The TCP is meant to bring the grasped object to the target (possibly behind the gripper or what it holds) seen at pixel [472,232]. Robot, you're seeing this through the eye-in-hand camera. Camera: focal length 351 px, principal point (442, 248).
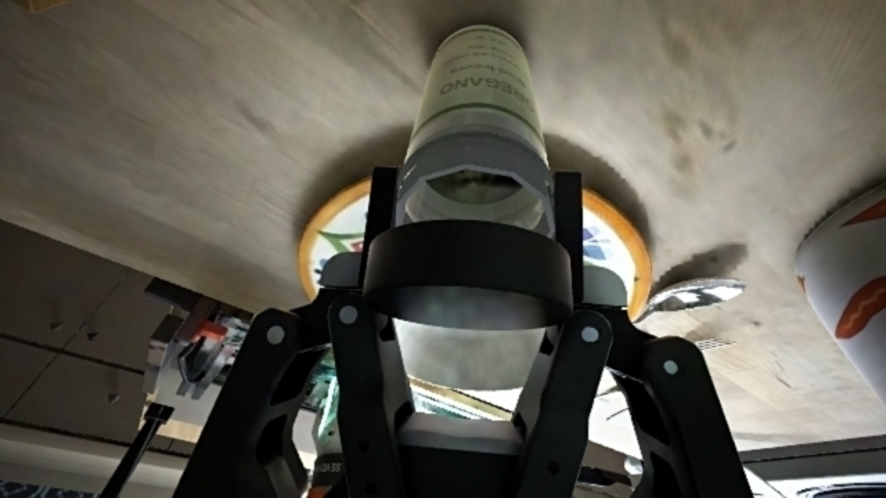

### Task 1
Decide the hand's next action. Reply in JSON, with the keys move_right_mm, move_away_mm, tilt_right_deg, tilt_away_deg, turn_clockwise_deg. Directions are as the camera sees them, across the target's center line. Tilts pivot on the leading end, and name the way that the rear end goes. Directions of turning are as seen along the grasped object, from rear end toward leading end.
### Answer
{"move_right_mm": 0.7, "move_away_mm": -0.5, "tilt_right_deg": 0, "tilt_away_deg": -20, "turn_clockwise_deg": 0}
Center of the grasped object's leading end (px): (467, 261)
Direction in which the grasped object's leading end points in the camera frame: [0.09, -0.92, 0.37]
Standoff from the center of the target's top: 10.5 mm
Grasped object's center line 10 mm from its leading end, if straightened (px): (465, 293)
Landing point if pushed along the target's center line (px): (469, 233)
